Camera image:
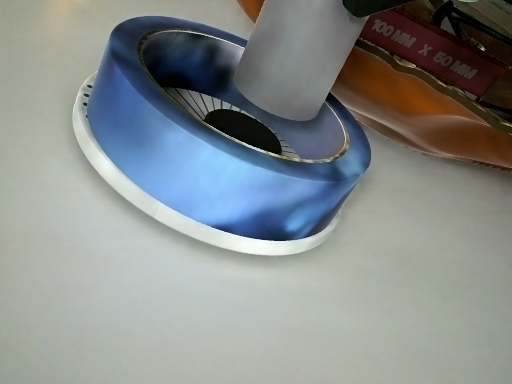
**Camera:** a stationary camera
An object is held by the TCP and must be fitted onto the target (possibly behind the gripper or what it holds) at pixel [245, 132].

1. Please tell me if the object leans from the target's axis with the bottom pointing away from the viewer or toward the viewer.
Away
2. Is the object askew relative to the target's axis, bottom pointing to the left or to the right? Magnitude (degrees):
2.8° right
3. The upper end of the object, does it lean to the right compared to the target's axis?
No
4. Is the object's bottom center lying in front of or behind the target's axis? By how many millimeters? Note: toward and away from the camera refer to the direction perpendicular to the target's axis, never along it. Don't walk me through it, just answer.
5.0 mm behind
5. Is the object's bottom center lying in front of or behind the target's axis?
Behind
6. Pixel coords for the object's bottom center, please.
[276, 93]
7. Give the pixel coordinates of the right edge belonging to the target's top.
[283, 152]
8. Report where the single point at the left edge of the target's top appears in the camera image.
[207, 111]
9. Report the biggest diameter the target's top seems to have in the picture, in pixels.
85
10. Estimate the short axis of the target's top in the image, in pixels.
37
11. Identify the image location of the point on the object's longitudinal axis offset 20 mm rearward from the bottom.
[300, 41]
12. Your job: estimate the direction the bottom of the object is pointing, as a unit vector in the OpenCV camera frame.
[-0.37, 0.74, 0.56]
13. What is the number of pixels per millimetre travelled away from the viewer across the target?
1.2
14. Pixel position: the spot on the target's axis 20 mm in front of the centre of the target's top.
[270, 83]
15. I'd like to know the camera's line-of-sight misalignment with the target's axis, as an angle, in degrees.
64.5
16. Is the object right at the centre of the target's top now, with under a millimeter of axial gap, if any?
No
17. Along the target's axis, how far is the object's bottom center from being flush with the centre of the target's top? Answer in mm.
16.1 mm
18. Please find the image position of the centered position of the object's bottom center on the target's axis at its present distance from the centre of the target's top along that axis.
[265, 93]
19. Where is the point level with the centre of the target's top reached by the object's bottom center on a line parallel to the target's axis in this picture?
[256, 131]
